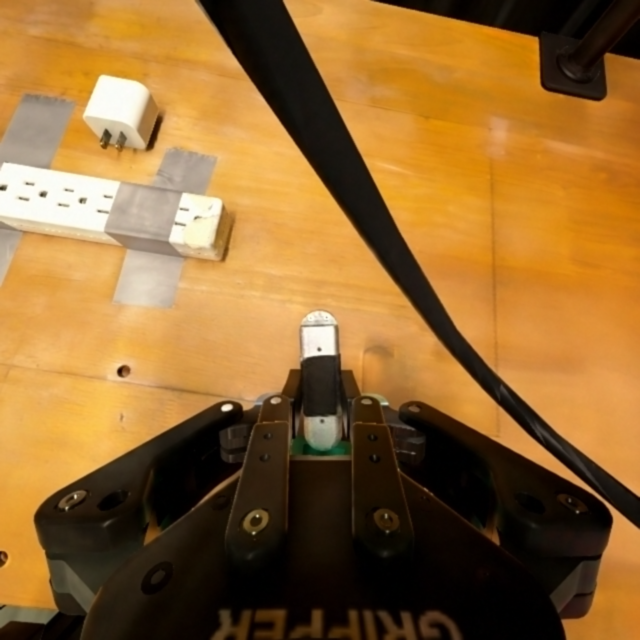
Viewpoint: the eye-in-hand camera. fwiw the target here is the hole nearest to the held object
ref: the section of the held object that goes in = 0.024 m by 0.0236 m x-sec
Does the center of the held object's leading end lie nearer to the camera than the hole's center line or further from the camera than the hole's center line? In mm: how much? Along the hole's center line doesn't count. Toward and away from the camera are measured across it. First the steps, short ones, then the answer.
Leading end at (323, 441), hole at (324, 465)
Gap along the axis ≈ 3.7 mm
Pushed straight in, it lands at (322, 445)
Its miss has a component of 19.1 px further from the camera
Scale that way ≈ 1.29 px/mm
Offset = 19.1 / 1.29 = 14.8 mm
Final answer: further, 14.8 mm
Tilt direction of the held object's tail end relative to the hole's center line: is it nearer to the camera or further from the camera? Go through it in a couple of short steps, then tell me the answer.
If it were straight, the held object would be seen about 45° from end-on
It's seen about 56° from end-on
Its tail end leans 56 - 45 = 11° further from the camera, so its leading end points nearer to the camera
Final answer: further
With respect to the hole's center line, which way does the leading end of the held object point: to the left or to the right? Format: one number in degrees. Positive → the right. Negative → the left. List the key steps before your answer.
Leading end at (323, 441)
50 mm back along its center line: (320, 368)
If it were straight, that would be at (338, 377)
The difference has a component of 19.9 px to the left
At about 1.63 px/mm, that's 19.9 / 1.63 = 12.2 mm
Its tail end leans asin(12.2 / 50) = 14° that way, so its leading end points to the right
Final answer: +14
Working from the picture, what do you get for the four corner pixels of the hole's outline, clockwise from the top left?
(303, 443), (345, 449), (349, 492), (299, 485)
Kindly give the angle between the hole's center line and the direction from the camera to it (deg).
41°
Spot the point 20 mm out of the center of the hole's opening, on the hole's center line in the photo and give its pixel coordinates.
(330, 441)
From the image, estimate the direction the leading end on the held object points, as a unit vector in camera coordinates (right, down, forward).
[0.04, 0.99, 0.14]
